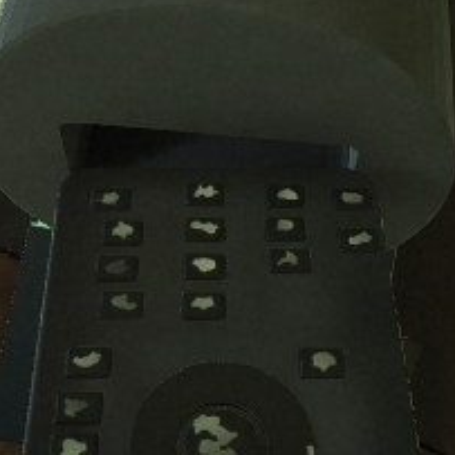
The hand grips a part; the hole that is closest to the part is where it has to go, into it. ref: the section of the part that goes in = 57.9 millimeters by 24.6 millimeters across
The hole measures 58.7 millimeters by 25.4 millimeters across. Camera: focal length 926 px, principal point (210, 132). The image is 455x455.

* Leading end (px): (216, 202)
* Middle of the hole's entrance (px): (207, 169)
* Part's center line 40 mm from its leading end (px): (219, 394)
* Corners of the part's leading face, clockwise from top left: (71, 164), (363, 164), (348, 237), (83, 237)
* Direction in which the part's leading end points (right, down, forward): [-0.01, -0.73, 0.68]
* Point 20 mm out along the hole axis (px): (195, 256)
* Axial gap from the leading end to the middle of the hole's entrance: 11 mm
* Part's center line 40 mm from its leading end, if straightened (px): (191, 406)
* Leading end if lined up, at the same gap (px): (201, 214)
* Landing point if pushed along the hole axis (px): (222, 157)
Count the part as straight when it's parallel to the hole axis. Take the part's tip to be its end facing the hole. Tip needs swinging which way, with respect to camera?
Toward the camera.
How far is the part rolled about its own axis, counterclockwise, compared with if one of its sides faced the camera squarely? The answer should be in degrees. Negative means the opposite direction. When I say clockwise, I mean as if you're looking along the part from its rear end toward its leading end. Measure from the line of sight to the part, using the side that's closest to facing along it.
-1
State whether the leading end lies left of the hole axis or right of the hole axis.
Right
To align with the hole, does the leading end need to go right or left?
Left
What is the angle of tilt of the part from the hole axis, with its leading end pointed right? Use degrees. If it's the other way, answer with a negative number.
-6
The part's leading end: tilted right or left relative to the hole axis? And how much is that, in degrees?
Left, 6°
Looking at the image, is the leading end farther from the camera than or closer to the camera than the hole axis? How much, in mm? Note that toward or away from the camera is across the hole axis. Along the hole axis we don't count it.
Closer, 5 mm
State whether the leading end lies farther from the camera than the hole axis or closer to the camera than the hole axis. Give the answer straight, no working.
Closer
